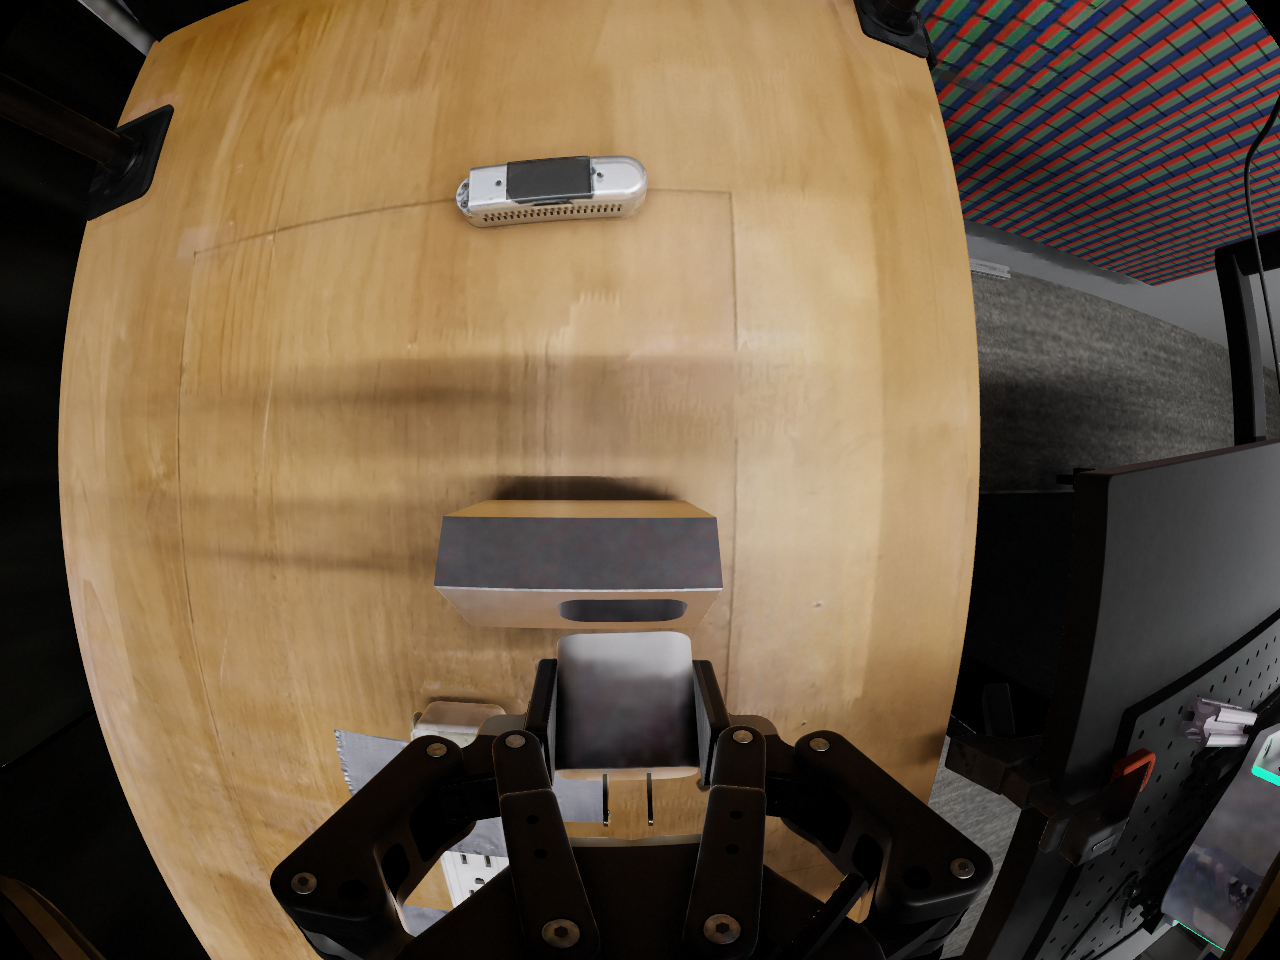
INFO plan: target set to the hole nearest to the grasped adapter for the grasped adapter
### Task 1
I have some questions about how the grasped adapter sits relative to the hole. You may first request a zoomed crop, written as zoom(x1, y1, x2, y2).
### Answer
zoom(440, 460, 830, 850)
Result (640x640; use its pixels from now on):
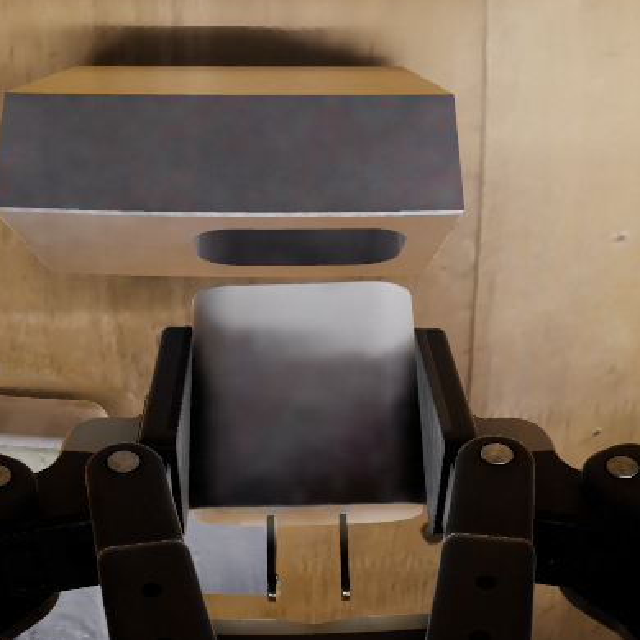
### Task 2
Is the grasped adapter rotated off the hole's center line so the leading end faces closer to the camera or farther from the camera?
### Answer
farther
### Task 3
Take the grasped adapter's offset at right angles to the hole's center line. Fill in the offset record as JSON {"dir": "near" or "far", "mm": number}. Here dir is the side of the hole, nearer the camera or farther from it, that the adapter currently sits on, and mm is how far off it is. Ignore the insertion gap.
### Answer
{"dir": "near", "mm": 6.5}
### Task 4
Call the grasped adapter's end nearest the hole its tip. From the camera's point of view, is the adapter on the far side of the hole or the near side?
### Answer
The near side
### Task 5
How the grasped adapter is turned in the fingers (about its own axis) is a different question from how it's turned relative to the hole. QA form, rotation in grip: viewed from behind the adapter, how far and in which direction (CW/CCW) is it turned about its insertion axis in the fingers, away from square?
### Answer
3.7° CCW
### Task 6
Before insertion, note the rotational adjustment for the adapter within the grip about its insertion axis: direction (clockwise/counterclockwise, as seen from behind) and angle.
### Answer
Clockwise, 3.7°
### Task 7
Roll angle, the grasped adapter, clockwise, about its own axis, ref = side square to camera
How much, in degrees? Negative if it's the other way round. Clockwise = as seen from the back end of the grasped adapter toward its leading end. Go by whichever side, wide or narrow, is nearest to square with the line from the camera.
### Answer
-1.9
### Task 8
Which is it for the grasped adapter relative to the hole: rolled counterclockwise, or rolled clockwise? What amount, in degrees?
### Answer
3.4 degrees counterclockwise
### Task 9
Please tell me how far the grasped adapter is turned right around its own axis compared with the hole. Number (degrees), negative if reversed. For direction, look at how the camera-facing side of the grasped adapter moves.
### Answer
-3.4
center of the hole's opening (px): x=299, y=248
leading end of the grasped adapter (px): x=302, y=308
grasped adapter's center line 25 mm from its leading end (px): x=305, y=429
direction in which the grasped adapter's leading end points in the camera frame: [-0.03, -0.77, 0.63]
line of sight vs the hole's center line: 74.7 degrees
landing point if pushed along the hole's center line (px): x=301, y=240
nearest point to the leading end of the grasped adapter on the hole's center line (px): x=300, y=314
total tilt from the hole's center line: 9.9 degrees
